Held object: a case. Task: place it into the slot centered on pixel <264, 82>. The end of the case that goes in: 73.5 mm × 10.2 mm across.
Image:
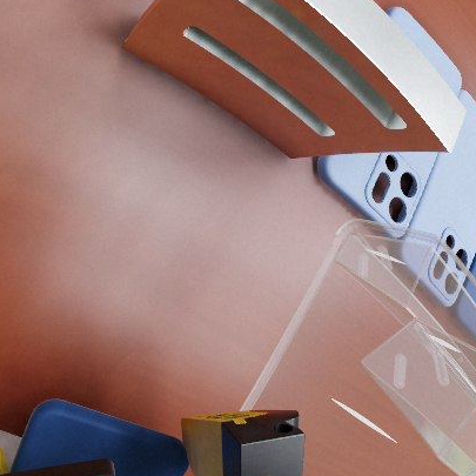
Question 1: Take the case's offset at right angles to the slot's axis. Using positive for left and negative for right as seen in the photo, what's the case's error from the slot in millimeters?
-13.8 mm
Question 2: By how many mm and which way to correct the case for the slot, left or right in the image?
13.8 mm left
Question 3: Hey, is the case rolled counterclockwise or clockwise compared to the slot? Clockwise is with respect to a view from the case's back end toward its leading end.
Counterclockwise
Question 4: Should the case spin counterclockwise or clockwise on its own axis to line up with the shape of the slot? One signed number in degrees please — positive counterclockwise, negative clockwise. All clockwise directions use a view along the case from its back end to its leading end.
-4
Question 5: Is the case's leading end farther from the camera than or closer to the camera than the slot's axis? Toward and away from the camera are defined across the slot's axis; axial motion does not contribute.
Farther
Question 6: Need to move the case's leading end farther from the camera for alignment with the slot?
No
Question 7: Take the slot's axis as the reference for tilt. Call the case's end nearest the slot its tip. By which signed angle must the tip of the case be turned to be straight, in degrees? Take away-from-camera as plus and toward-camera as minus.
+10°
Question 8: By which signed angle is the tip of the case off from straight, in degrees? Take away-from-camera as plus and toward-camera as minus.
-10°
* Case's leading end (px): (122, 422)
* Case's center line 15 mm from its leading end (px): (108, 450)
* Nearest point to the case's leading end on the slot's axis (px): (90, 411)
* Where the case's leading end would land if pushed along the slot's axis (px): (291, 104)
